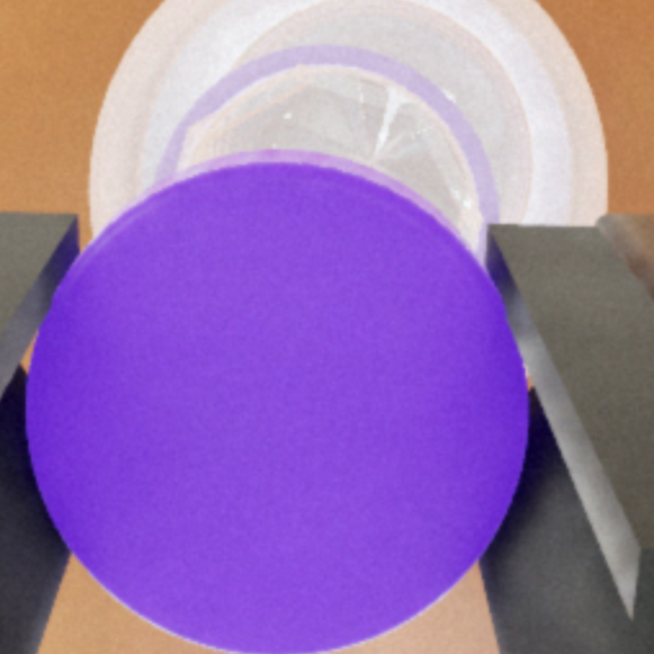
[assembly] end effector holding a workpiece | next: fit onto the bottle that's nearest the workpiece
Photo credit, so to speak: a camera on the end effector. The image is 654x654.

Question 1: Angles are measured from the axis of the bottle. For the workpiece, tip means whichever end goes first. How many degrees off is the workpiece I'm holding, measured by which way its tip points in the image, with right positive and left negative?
-4°
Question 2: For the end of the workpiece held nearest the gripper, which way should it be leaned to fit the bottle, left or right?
left
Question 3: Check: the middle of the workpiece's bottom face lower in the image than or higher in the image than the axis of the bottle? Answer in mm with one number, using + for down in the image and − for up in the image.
+8.9
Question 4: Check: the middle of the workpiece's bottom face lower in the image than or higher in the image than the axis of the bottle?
Lower
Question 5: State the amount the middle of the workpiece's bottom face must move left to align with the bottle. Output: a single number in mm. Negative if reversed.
-1.3
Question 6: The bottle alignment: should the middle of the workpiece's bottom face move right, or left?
Right
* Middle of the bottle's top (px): [317, 235]
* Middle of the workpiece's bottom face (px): [279, 390]
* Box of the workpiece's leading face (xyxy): [45, 149, 515, 614]
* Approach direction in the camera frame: [0.06, -0.25, 0.97]
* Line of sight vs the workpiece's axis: 10°
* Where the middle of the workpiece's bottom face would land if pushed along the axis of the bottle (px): [302, 341]
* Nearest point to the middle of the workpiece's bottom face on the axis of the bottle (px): [298, 261]
